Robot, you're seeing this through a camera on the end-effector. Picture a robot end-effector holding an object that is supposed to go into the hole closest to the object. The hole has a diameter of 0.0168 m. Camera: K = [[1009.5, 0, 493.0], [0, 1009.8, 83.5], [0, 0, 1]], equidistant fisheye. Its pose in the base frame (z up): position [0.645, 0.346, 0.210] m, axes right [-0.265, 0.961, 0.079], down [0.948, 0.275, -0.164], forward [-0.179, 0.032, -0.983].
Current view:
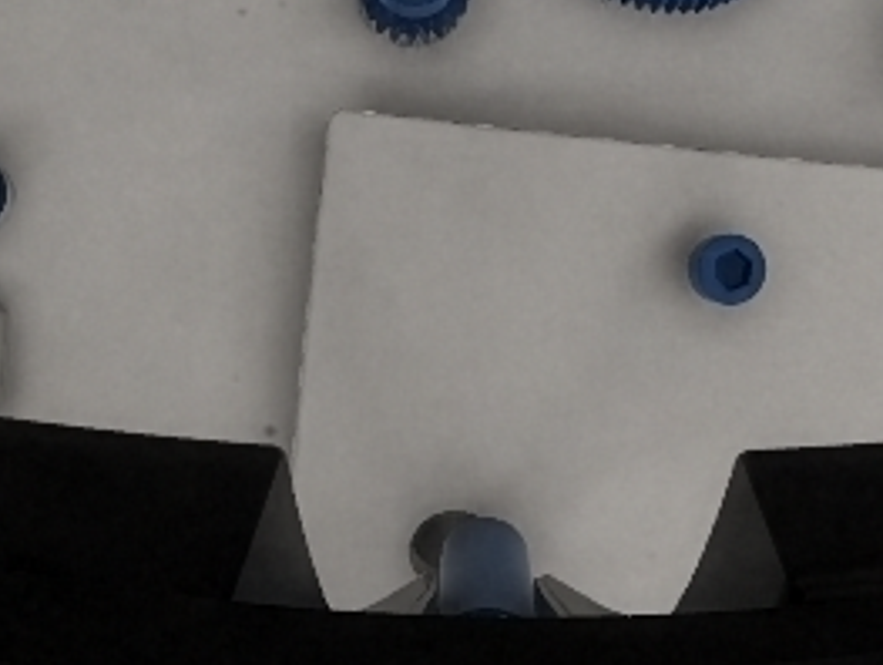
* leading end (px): (485, 556)
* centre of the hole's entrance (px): (453, 552)
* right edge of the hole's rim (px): (498, 544)
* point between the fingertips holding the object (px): (482, 595)
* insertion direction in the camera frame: [-0.08, 0.16, 0.98]
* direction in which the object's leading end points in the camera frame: [-0.01, 0.16, 0.99]
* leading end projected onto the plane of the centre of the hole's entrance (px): (484, 553)
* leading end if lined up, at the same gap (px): (454, 555)
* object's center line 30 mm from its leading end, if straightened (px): (498, 610)

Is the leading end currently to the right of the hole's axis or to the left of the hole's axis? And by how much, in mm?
right, 5.6 mm

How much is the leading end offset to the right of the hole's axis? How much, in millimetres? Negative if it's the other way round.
+5.6

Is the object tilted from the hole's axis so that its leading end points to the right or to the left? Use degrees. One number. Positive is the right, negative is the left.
+4

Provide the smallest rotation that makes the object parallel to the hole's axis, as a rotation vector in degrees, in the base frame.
[-4, -1, 0]

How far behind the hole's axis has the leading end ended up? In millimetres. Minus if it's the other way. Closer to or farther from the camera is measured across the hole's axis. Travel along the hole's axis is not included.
+1.2

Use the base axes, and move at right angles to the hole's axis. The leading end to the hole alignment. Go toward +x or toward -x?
+x

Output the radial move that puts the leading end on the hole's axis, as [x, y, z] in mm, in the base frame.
[1.3, -5.6, 0.0]
